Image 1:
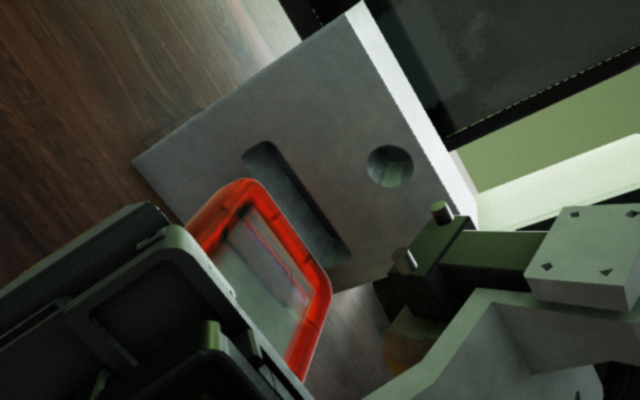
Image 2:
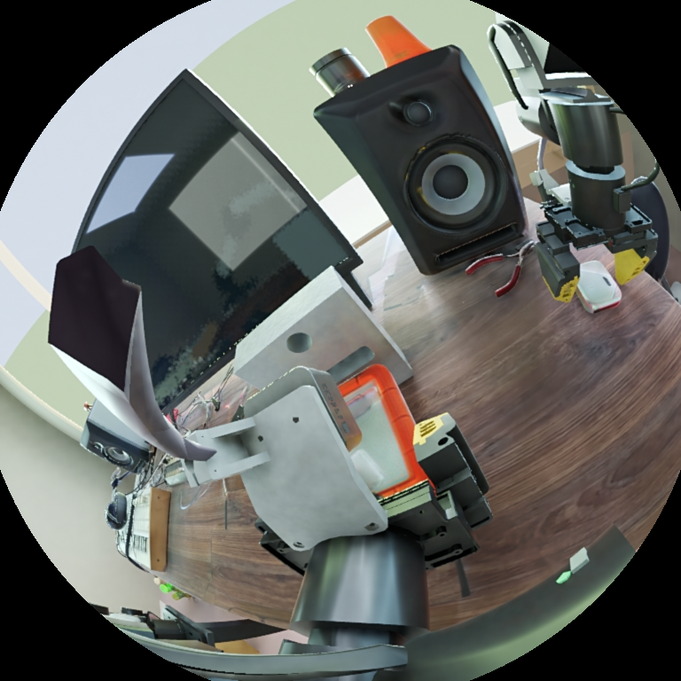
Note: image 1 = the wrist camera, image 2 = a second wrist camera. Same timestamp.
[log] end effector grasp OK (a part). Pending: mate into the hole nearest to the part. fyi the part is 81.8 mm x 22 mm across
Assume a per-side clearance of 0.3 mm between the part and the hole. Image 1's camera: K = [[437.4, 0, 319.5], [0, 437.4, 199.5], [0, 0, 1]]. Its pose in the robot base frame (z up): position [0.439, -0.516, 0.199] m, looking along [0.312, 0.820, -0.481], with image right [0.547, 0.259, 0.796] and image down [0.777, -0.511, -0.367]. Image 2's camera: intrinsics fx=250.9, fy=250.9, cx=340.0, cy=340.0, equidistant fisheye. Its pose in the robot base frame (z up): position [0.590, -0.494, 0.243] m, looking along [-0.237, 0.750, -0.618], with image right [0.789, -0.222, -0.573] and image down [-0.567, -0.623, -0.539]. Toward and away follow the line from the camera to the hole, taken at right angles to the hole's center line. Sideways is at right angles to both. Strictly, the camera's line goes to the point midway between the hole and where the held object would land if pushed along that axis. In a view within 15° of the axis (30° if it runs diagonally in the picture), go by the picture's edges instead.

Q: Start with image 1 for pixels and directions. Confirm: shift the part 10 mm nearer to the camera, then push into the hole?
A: Yes. It's already straight, so go ahead.
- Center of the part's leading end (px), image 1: (283, 236)
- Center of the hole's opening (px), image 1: (298, 208)
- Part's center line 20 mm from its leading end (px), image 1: (269, 259)
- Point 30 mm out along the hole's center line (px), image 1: (279, 241)
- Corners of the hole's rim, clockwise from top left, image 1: (237, 155), (269, 136), (355, 258), (323, 270)
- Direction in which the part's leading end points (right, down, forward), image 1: [0.26, -0.51, 0.82]
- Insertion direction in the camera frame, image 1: [0.26, -0.51, 0.82]
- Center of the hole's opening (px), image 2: (337, 373)
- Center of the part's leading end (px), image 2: (349, 384)
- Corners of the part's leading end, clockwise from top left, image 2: (316, 397), (373, 361), (383, 371), (327, 405)
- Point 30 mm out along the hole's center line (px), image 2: (344, 396)
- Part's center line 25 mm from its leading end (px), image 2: (356, 405)
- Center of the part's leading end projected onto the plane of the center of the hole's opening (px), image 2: (346, 374)
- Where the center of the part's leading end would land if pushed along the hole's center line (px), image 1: (291, 221)
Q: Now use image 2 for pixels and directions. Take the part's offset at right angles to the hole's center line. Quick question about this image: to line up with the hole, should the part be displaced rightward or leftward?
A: It should be displaced leftward.
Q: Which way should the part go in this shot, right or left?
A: It should go left.
